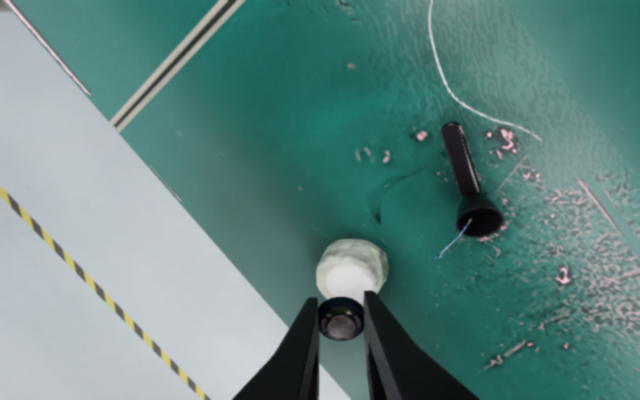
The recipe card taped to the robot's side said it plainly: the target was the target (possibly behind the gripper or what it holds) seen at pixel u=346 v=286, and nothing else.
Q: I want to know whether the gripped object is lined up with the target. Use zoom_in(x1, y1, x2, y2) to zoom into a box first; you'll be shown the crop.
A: zoom_in(280, 220, 400, 340)
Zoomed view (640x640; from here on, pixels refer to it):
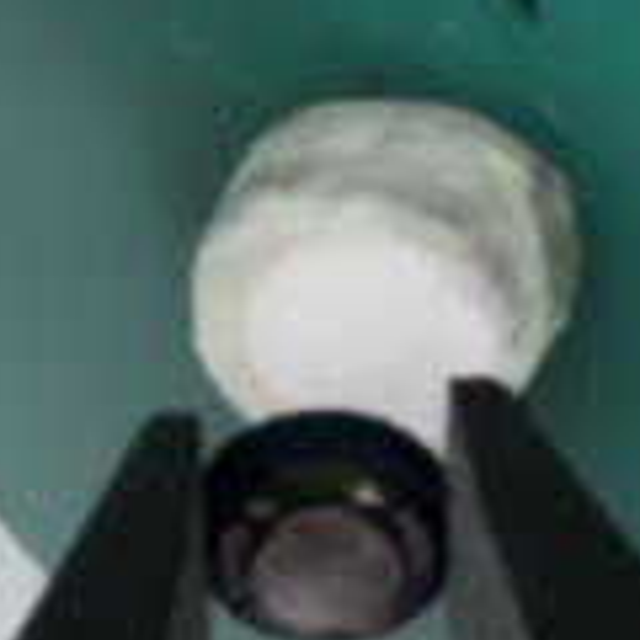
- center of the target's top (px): (356, 355)
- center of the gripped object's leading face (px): (324, 512)
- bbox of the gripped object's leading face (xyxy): [189, 407, 459, 611]
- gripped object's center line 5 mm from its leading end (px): (327, 575)
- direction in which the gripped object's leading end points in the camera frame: [0.02, -0.44, 0.90]
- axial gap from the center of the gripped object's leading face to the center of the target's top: 16.7 mm
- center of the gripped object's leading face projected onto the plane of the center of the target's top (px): (374, 336)

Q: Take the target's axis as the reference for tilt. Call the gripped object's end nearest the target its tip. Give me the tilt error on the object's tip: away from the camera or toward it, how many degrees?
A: Away from the camera, 3°

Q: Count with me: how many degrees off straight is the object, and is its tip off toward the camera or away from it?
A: 3 degrees, away from the camera.

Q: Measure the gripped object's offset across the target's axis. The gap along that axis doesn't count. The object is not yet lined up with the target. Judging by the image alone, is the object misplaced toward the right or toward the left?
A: Toward the right

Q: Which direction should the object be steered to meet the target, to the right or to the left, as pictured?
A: It should be steered to the left.

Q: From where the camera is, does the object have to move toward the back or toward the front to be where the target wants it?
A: back

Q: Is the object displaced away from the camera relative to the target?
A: No

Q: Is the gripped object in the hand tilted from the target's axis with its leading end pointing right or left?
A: left

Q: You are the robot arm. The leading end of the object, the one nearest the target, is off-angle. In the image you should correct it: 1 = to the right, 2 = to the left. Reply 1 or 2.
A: 1
